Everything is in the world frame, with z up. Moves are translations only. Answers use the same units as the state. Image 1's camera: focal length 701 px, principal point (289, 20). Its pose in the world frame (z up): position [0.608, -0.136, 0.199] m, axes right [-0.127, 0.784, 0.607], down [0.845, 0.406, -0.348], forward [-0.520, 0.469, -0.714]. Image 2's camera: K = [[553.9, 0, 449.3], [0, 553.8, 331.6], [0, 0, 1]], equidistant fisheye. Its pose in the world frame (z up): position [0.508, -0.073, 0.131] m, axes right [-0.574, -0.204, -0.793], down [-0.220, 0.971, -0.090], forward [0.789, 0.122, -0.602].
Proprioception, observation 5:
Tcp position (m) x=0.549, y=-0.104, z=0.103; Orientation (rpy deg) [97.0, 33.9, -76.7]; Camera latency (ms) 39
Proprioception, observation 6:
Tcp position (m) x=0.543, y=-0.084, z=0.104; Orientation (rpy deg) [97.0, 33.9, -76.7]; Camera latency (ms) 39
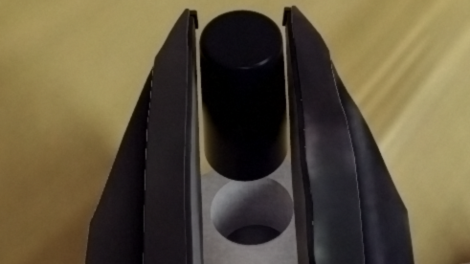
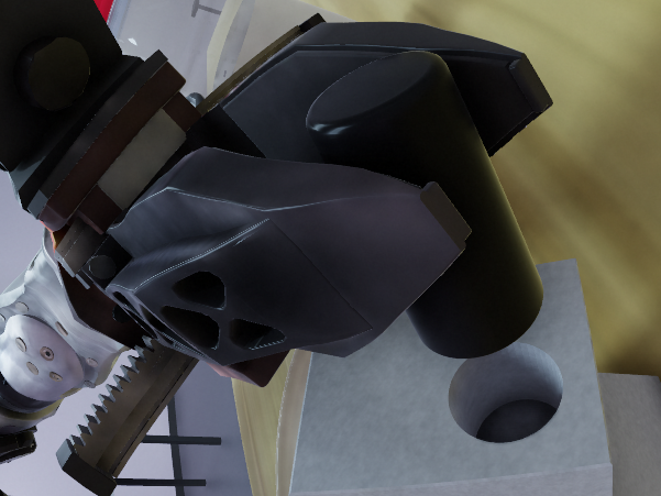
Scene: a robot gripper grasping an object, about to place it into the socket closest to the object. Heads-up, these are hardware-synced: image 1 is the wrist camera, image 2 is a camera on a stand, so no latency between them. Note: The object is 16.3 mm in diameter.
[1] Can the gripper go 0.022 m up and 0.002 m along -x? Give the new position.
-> x=0.541, y=-0.084, z=0.126
